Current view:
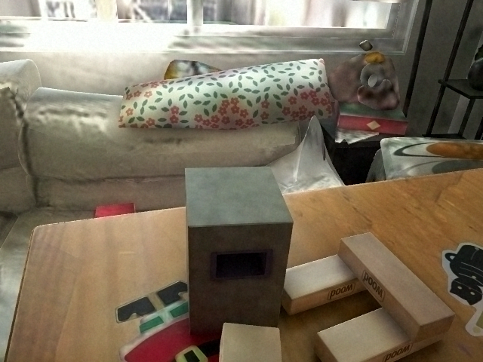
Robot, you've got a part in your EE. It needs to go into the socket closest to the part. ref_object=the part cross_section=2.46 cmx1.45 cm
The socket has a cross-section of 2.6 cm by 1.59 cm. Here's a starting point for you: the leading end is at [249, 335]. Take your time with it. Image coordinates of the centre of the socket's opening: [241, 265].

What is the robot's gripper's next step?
Tilt the part's tail end 9 degrees to the right, pivoting on its leading end. Roll it 5 degrees anticlockwise, as seen from its tail end. Move the part 2.9 mm to the right and 5.1 mm nearer to the camera. Then slide it straight in.

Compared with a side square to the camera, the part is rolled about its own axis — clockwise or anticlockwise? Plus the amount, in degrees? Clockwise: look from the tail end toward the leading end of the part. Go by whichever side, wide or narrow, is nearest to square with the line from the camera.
clockwise, 9 degrees

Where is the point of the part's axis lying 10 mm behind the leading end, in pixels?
[249, 355]

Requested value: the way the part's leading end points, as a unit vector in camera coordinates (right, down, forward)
[0.01, -0.52, 0.85]

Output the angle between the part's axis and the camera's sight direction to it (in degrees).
52 degrees

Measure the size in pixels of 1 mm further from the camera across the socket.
1.4

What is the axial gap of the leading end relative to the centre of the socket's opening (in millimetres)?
38.8 mm

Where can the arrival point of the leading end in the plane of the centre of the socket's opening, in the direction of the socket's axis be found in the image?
[237, 273]

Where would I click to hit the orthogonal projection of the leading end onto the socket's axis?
[254, 326]
